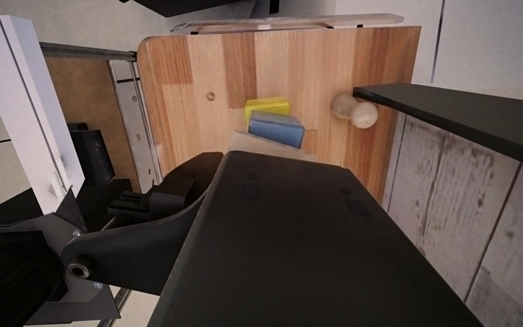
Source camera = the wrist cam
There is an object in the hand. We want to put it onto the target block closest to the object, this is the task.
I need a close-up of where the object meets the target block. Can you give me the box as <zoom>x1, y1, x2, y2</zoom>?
<zoom>190, 90, 380, 280</zoom>
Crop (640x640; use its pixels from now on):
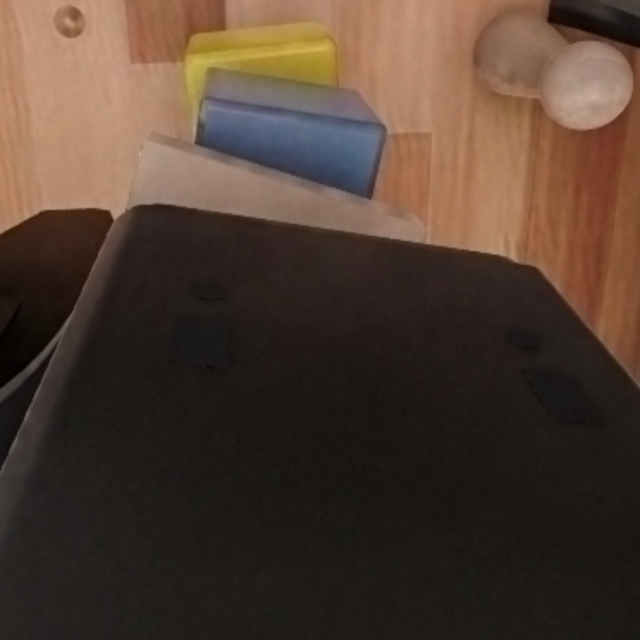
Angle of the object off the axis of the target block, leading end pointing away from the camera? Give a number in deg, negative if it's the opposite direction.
7
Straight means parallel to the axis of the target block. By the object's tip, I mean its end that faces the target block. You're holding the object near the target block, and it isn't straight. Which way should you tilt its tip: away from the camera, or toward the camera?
toward
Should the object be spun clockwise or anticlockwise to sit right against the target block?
anticlockwise
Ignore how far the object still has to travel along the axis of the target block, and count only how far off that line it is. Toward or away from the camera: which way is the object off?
Toward the camera
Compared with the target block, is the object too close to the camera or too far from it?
Too close
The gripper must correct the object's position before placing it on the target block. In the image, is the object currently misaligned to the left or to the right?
To the left
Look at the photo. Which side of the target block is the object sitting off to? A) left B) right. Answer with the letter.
A
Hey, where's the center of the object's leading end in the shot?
(245, 302)
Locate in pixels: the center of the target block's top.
(262, 290)
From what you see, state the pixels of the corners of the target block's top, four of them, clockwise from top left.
(199, 96), (391, 126), (315, 451), (152, 430)
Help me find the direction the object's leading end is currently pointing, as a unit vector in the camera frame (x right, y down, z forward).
[-0.03, -0.26, 0.96]
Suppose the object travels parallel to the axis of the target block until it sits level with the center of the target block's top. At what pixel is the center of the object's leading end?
(244, 287)
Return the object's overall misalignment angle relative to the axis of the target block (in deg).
7°
